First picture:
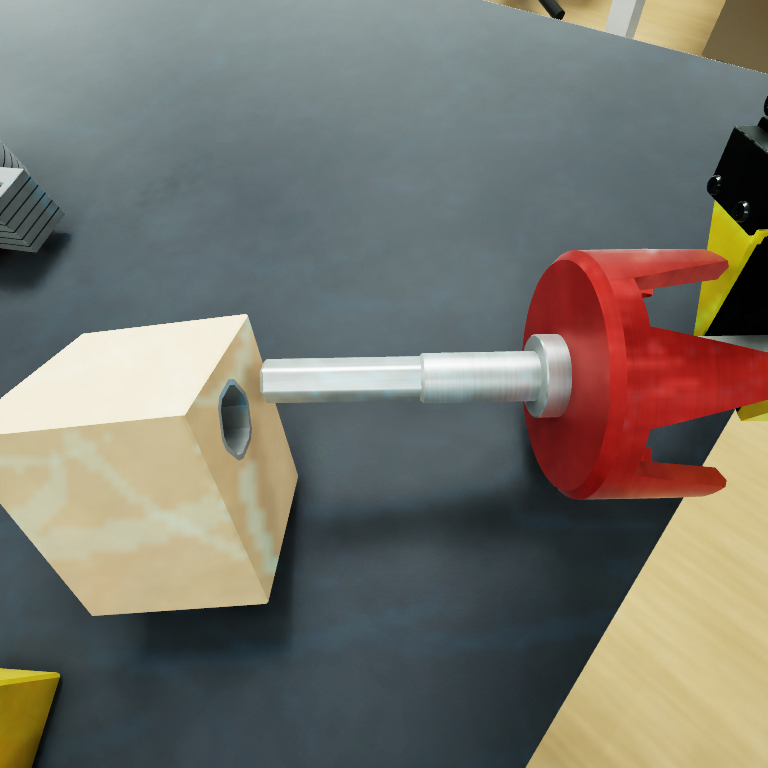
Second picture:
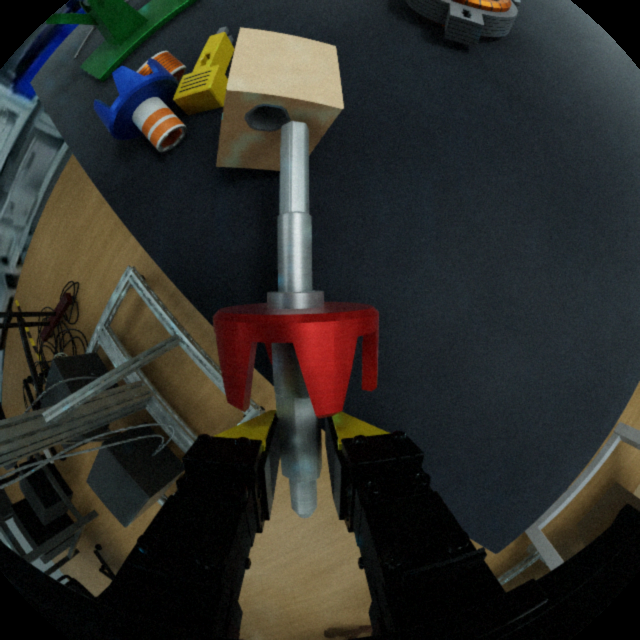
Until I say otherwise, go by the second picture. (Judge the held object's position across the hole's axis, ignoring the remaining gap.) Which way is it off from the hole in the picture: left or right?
Right
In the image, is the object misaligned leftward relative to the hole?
No
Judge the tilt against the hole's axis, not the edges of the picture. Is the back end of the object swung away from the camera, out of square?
Yes
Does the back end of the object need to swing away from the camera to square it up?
No
